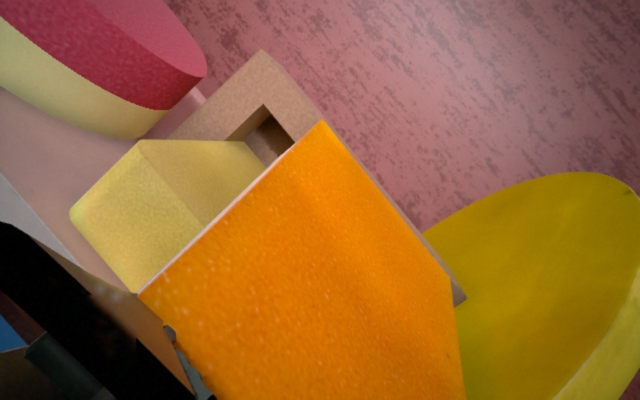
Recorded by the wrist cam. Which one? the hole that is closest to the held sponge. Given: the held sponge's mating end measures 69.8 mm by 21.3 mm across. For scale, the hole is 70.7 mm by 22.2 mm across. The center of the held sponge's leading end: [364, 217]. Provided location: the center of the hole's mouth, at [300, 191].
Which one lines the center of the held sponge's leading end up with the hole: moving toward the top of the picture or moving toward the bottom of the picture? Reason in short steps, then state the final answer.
Leading end at [364, 217], hole at [300, 191]
Gap along the axis ≈ 19.6 mm
Pushed straight in, it lands at [365, 208]
Its miss has a component of 15.6 px toward the bottom of the picture
Scale that way ≈ 2.51 px/mm
Offset = 15.6 / 2.51 = 6.2 mm
Answer: Up

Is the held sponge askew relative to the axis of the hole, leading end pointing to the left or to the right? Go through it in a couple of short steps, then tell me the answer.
Leading end at [364, 217]
50 mm back along its center line: [337, 310]
If it were straight, that would be at [361, 261]
The difference has a component of 23.1 px to the left
At about 4.46 px/mm, that's 23.1 / 4.46 = 5.2 mm
Its tail end leans asin(5.2 / 50) = 6° that way, so its leading end points to the right
Answer: Right

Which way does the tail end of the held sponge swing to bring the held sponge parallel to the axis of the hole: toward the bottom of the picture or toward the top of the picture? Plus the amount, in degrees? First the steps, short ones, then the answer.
Leading end at [364, 217]
50 mm back along its center line: [337, 310]
If it were straight, that would be at [361, 261]
The difference has a component of 52.9 px toward the bottom of the picture
At about 4.25 px/mm, that's 52.9 / 4.25 = 12.4 mm
Its tail end leans asin(12.4 / 50) = 14° that way, so its leading end points toward the top of the picture
Answer: 14 degrees up

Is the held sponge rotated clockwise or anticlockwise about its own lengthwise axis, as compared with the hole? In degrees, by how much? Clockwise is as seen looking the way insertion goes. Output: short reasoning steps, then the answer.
Across its leading end, its midline runs from [298, 138] to [425, 290]
Matched to the hole, that would run from [296, 140] to [427, 289]
So it's rolled about 2° clockwise
Answer: 2 degrees clockwise
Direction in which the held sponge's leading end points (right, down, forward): [0.22, -0.39, 0.90]
